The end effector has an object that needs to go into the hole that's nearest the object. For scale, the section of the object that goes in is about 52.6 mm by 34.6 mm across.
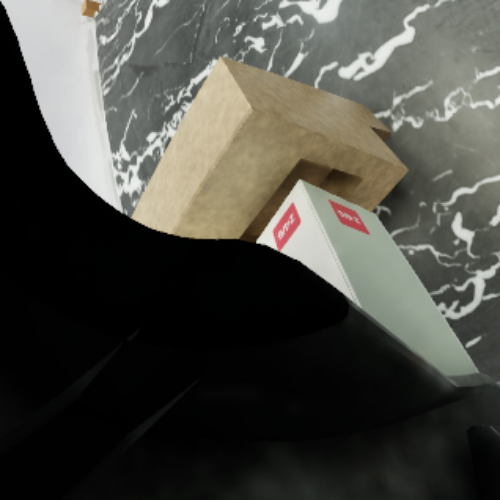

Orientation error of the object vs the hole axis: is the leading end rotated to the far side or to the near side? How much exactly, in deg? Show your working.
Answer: If it were straight, the object would be seen about 61° from end-on
It's seen about 43° from end-on
Its rear end leans 61 - 43 = 18° to the near side, so its leading end points to the far side
Answer: far side, 18°

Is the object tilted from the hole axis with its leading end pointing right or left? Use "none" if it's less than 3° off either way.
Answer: right

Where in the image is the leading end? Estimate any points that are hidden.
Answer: (298, 252)

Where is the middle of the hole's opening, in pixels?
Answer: (293, 219)

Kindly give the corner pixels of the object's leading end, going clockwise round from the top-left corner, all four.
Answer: (299, 177), (375, 213), (298, 307), (223, 287)

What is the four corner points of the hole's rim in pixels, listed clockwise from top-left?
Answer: (300, 157), (364, 178), (288, 263), (223, 259)

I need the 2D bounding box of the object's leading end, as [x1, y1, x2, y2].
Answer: [223, 177, 375, 307]

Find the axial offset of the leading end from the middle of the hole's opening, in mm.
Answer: 13.9 mm

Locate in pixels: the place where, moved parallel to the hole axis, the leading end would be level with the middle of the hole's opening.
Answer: (283, 224)
